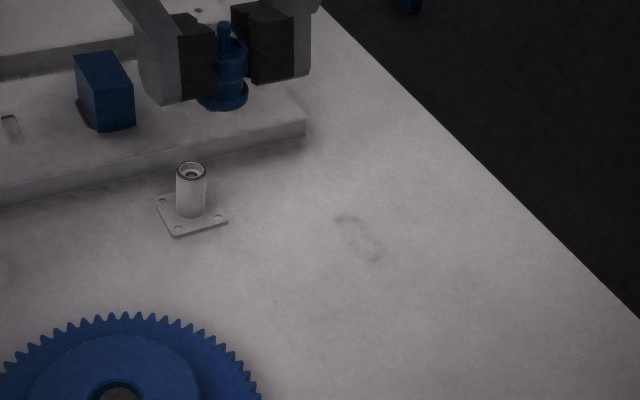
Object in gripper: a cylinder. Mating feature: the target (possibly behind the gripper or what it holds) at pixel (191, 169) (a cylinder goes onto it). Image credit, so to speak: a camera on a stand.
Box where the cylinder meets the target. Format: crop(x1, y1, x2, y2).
crop(100, 0, 350, 250)
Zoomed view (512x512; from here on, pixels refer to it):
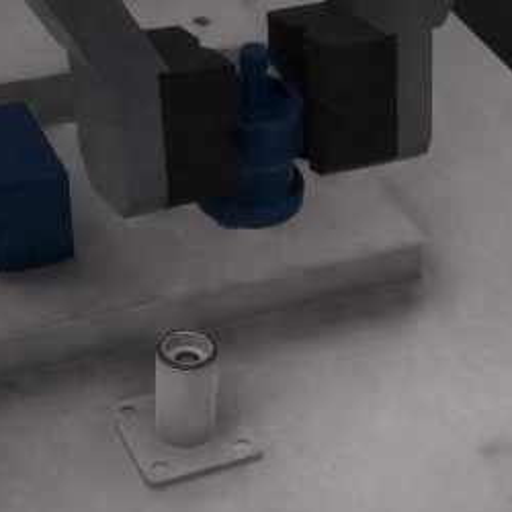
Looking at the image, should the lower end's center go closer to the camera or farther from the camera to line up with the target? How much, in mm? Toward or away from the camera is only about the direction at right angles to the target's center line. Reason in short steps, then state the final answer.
Lower end at (248, 198), target at (187, 347)
Gap along the axis ≈ 20.8 mm
Pushed straight on, it lands at (242, 320)
Its miss has a component of 29.5 px farther from the camera
Scale that way ≈ 4.65 px/mm
Offset = 29.5 / 4.65 = 6.3 mm
So: 6.3 mm closer
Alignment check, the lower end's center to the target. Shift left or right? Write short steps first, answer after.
Lower end at (248, 198), target at (187, 347)
Gap along the axis ≈ 20.8 mm
Pushed straight on, it lands at (242, 320)
Its miss has a component of 54.7 px right
Scale that way ≈ 7.28 px/mm
Offset = 54.7 / 7.28 = 7.5 mm
So: left
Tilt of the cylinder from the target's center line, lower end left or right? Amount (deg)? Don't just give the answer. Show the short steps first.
Lower end at (248, 198)
20 mm back along its center line: (255, 64)
If it were straight, that would be at (255, 64)
The difference has a component of 0.0 px left
At about 8.23 px/mm, that's 0.0 / 8.23 = 0.0 mm
Its tail end leans asin(0.0 / 20) = 0° that way
So: 0°
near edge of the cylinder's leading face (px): (248, 231)
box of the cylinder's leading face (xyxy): [194, 167, 302, 231]
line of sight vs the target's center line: 49°
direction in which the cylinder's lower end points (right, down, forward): [-0.13, 0.73, 0.67]
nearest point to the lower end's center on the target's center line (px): (189, 224)
